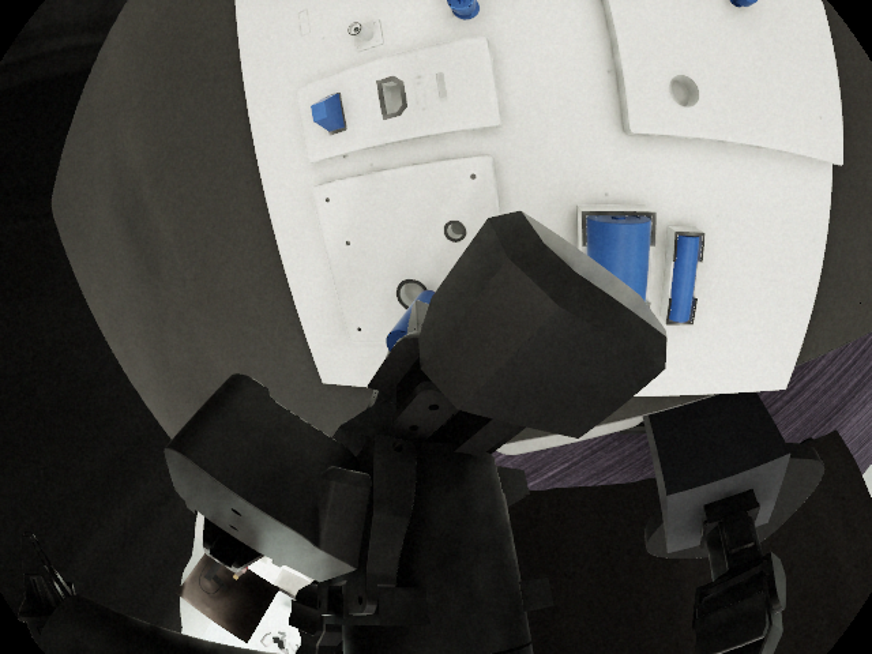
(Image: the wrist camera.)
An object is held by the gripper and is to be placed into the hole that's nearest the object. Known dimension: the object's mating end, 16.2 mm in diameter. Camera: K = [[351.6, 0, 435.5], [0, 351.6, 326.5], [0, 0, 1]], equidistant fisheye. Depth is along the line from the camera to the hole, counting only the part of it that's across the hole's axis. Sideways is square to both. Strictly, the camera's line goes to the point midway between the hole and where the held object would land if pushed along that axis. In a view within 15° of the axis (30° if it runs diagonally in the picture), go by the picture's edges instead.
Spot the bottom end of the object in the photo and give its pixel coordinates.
[430, 302]

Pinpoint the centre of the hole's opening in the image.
[413, 295]

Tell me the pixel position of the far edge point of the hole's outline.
[405, 305]

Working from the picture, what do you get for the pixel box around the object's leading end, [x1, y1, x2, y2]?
[417, 289, 443, 314]

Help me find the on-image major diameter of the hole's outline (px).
28 px

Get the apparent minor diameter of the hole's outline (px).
24 px

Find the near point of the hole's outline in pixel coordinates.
[420, 286]

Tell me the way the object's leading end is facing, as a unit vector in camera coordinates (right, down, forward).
[0.27, -0.47, 0.84]

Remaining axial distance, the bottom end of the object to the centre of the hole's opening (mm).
3 mm

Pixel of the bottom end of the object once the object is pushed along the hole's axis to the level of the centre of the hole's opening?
[431, 300]

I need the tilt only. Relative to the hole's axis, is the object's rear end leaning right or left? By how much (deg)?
0°

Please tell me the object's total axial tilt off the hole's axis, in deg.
0°
